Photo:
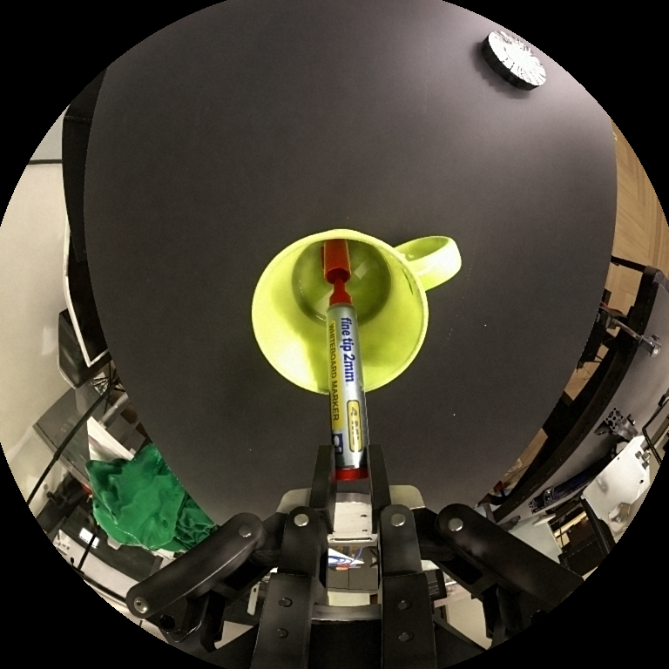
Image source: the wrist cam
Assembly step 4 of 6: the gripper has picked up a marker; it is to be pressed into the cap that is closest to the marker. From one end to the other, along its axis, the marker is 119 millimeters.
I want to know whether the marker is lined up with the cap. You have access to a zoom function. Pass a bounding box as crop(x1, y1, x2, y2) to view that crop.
crop(300, 250, 400, 350)
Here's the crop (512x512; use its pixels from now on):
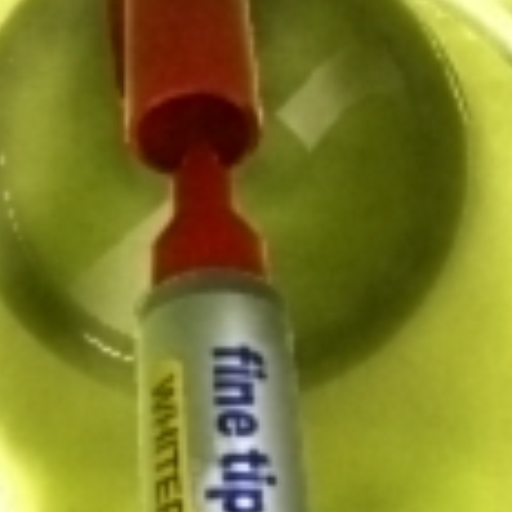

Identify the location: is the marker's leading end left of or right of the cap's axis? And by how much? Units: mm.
Right, 0.5 mm

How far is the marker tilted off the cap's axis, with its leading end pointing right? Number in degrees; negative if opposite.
-1
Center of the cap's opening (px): x=194, y=134
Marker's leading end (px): x=198, y=142
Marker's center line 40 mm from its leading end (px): x=219, y=411
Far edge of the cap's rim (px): x=196, y=172
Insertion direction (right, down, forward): [-0.04, -0.88, 0.48]
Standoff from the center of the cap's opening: 1.3 mm
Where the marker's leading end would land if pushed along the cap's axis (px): x=198, y=135
